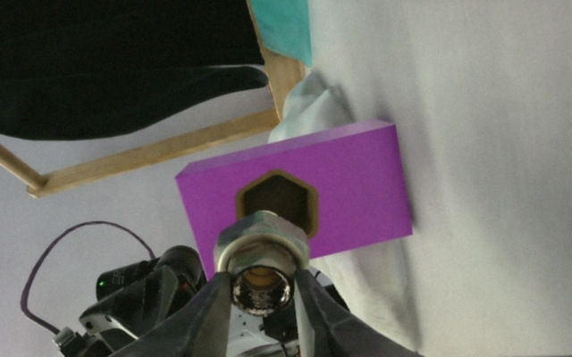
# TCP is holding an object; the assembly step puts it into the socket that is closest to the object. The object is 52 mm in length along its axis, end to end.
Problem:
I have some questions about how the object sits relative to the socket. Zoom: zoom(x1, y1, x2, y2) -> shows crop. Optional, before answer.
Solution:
zoom(120, 127, 350, 357)
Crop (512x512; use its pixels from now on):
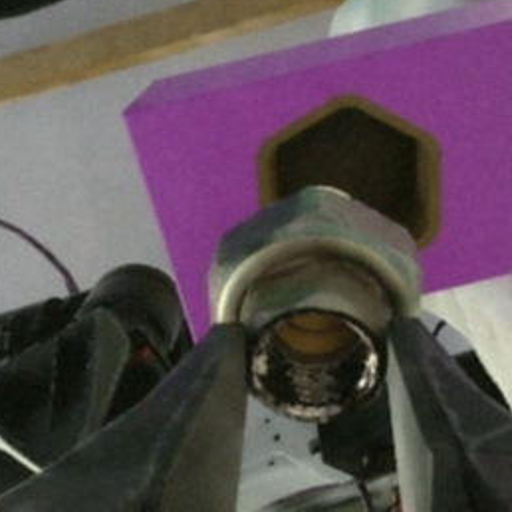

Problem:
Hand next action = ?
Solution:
Swing the object's tail end 7.5° to the near side, pivoting on its leading end. Shift the object 8 mm right and 3 mm to the far side. Then slide it straight in.

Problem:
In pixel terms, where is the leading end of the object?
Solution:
(319, 222)

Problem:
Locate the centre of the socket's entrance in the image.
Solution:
(350, 192)

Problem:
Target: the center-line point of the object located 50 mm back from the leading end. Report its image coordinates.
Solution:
(314, 360)

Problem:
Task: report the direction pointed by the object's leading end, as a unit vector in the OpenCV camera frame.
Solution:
[-0.04, -0.36, 0.93]

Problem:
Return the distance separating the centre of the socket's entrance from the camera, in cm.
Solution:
21.7 cm

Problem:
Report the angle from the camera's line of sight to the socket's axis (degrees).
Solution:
19.2°

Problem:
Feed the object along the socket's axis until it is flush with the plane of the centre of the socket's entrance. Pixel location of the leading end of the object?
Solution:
(319, 184)
